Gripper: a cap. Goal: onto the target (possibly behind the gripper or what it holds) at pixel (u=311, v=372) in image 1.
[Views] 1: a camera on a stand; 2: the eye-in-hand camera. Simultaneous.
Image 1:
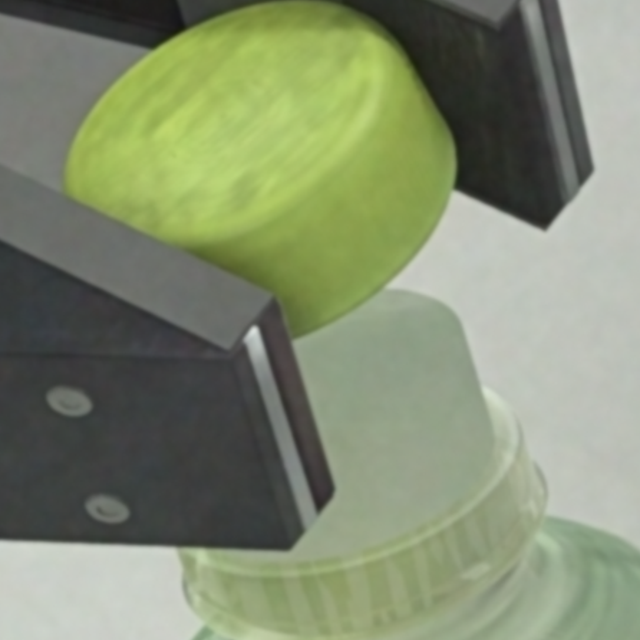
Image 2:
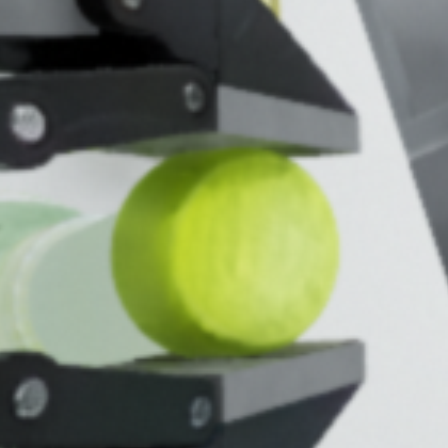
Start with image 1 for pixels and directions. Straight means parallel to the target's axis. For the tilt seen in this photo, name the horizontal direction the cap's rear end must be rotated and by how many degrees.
Right, 9.5°
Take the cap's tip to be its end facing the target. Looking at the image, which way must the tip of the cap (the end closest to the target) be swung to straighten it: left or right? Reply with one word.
left
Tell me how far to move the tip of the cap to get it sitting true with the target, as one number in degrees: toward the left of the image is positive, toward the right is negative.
9.5°
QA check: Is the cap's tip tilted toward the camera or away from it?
The tip is tilted 9.4° away from the camera.
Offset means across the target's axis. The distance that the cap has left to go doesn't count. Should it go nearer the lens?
Yes
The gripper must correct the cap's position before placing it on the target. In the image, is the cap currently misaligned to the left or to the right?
To the right
